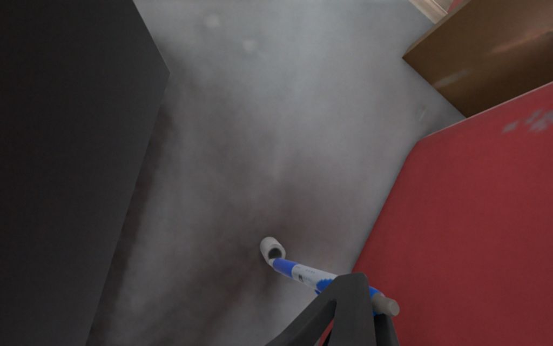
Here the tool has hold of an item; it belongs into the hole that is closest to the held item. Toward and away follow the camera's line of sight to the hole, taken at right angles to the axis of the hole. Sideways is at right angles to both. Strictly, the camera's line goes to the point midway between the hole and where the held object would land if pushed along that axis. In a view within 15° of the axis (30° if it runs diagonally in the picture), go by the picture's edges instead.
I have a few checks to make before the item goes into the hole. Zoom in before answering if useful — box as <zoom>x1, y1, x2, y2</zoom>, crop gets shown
<zoom>200, 210, 300, 310</zoom>
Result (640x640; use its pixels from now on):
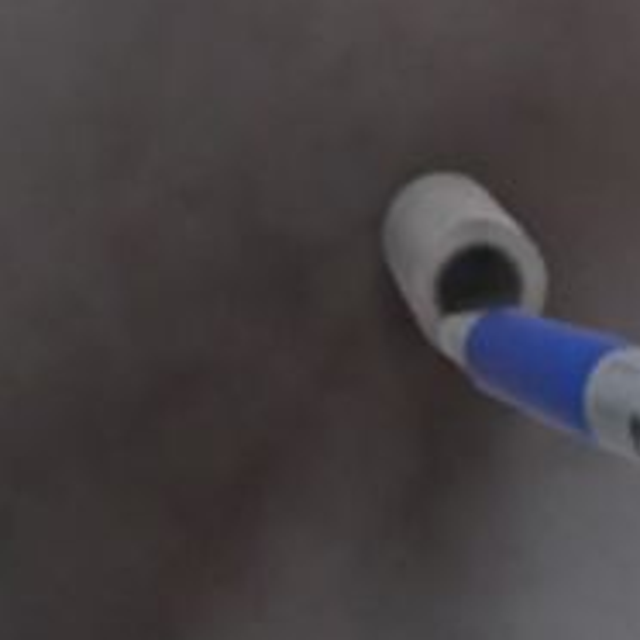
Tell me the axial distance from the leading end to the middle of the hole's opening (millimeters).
25.6
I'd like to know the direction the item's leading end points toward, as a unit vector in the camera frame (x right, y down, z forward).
[-0.31, 0.24, 0.92]
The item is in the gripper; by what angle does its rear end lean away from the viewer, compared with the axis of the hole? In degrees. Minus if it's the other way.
-3
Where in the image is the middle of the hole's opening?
(479, 289)
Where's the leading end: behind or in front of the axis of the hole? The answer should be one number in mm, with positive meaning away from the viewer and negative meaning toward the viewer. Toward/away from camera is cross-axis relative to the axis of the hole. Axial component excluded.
-5.2
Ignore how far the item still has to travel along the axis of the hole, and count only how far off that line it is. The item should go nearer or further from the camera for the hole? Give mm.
Further, 5.2 mm.
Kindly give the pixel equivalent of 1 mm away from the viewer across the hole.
6.4
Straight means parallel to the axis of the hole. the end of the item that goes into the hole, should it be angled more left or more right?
right
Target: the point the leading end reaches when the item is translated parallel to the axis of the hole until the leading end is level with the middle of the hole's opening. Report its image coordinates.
(427, 284)
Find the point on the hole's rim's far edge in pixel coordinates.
(500, 324)
